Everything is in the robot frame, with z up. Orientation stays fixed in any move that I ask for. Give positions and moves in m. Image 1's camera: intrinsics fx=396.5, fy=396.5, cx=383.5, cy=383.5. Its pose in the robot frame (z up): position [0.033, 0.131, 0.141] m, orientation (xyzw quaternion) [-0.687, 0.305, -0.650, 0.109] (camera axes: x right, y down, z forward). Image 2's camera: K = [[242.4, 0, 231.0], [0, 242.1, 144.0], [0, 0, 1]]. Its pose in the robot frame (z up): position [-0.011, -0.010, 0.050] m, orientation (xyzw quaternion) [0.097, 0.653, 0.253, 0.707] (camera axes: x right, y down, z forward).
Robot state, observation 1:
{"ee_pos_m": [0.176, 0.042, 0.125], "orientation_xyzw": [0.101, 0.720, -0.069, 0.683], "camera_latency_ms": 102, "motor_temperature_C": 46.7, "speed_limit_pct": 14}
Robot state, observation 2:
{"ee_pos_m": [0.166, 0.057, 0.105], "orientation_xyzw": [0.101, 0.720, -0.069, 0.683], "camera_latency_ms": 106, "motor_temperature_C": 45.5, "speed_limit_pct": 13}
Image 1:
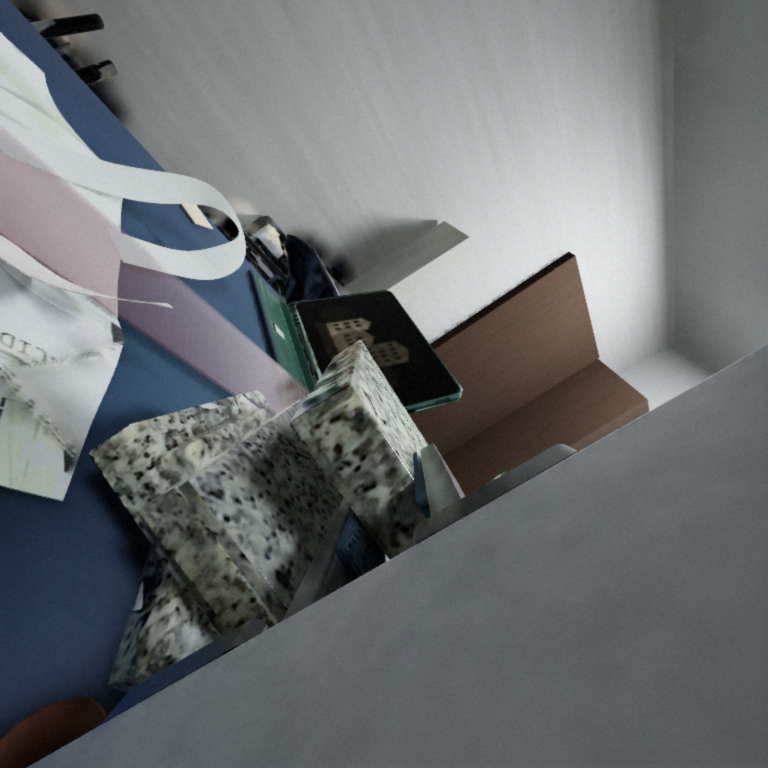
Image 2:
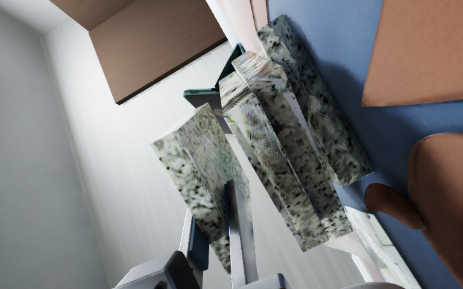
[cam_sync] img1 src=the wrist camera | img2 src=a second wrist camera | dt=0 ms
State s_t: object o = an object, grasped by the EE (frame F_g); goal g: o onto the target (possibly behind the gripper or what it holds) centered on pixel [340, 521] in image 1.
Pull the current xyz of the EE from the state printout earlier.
[0.166, 0.057, 0.105]
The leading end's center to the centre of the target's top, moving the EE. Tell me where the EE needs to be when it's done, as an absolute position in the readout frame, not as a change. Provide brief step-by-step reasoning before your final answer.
Now at [0.166, 0.057, 0.105]
Move by [-0.008, -0.005, -0.029]
x: 0.166 - 0.008 = 0.158
y: 0.057 - 0.005 = 0.052
z: 0.105 - 0.029 = 0.076
Answer: [0.158, 0.052, 0.076]
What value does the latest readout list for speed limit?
13%
